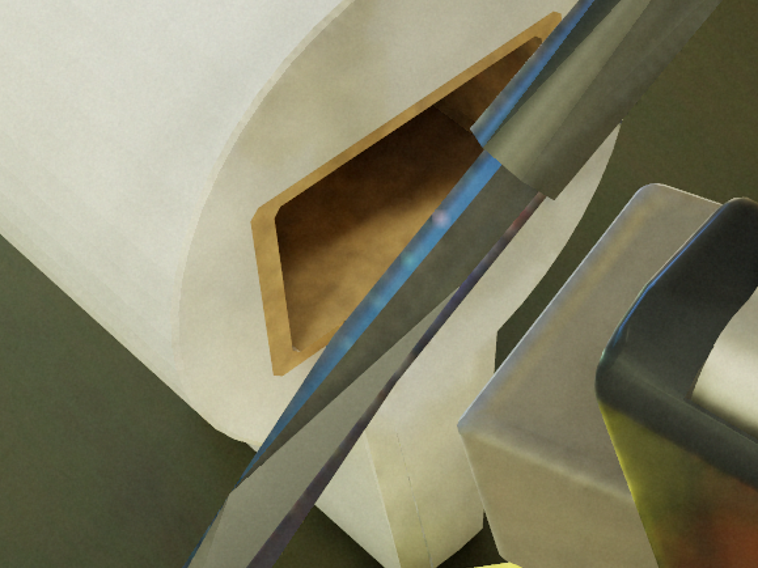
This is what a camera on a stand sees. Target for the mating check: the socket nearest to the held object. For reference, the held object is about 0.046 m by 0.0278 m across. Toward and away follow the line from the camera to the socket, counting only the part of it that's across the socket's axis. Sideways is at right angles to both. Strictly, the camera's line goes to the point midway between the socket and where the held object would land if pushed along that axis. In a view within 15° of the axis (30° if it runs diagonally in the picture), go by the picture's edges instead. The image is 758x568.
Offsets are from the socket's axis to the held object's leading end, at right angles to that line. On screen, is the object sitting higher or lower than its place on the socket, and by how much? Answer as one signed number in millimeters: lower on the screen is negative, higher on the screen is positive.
-5 mm
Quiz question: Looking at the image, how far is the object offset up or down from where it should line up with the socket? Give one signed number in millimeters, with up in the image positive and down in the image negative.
-5 mm
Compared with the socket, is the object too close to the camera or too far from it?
Too far
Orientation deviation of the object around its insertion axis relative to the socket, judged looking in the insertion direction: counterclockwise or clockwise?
counterclockwise
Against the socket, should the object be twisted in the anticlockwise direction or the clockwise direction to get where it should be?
clockwise
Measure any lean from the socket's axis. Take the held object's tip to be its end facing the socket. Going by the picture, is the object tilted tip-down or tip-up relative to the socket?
tip-down
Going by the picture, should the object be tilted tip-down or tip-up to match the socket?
tip-up
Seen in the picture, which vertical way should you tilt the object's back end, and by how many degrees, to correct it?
Down, 15°
